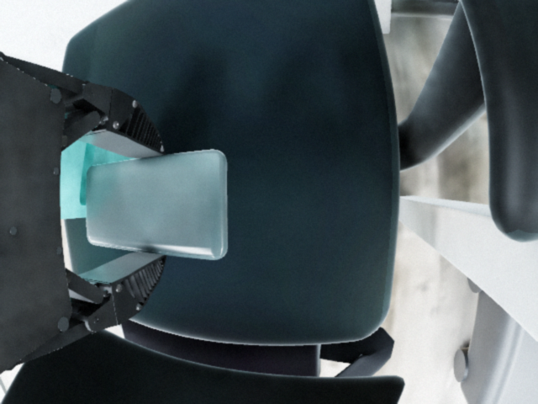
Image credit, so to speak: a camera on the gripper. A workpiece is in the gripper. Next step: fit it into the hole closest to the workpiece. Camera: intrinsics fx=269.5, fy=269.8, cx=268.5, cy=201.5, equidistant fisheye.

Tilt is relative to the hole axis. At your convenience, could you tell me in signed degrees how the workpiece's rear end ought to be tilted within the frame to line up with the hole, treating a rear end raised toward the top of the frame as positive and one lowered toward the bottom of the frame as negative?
-12°

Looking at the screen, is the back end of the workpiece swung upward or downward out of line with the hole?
upward

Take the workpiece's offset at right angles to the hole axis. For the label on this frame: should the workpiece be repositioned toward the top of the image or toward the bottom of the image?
Top

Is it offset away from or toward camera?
Away

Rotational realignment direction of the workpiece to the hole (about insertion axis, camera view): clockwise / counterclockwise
counterclockwise
